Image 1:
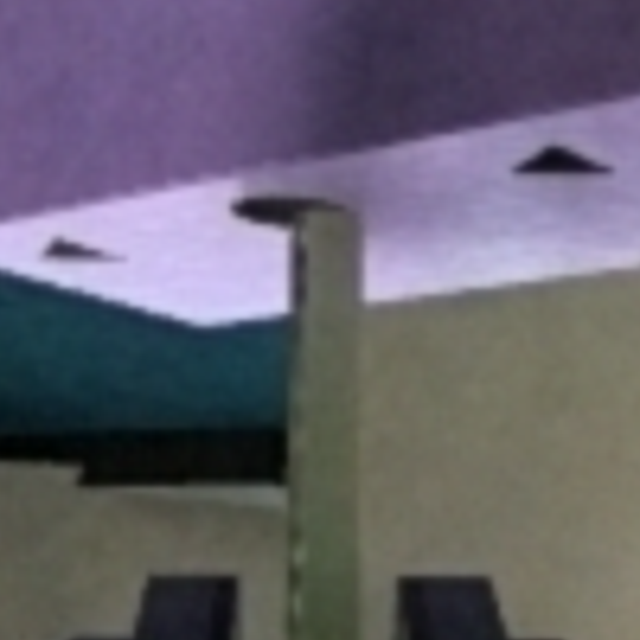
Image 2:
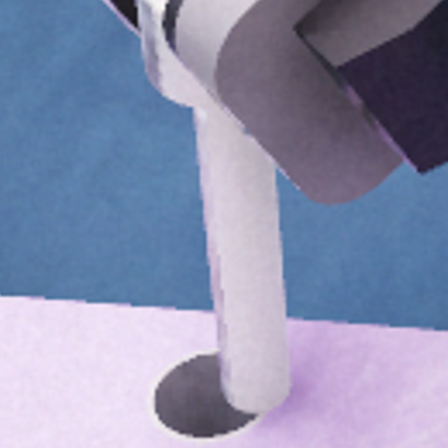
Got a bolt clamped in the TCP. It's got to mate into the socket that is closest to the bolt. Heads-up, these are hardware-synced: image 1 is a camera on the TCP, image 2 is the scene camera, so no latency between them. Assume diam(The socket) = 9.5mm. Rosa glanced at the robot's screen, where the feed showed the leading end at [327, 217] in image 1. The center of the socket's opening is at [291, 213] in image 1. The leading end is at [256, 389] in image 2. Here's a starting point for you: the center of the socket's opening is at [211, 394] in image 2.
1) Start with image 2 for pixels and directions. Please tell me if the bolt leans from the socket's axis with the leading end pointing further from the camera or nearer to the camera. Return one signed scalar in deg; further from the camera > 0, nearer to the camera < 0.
2

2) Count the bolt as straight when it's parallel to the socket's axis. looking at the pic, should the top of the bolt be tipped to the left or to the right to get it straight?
left

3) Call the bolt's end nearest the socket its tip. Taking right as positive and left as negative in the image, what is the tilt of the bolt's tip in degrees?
-3°

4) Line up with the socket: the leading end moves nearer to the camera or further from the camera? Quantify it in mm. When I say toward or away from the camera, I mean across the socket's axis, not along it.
1.3 mm further

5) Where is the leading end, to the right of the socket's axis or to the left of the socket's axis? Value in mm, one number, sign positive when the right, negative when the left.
3.7
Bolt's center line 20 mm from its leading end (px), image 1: [324, 474]
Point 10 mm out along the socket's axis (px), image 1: [282, 338]
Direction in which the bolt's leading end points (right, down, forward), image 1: [0.01, -0.98, 0.19]
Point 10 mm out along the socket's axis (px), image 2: [194, 305]
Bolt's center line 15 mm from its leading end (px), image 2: [245, 254]
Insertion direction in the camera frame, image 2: [0.10, 0.81, 0.58]
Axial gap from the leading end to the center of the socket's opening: 0.9 mm
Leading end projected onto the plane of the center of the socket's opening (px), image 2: [258, 397]
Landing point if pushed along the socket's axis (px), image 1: [328, 205]

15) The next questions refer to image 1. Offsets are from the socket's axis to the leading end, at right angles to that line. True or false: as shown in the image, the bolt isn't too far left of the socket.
True

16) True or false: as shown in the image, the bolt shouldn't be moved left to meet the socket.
False

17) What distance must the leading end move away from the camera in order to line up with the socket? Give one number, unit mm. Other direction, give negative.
2.9

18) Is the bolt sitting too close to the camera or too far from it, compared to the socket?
Too close
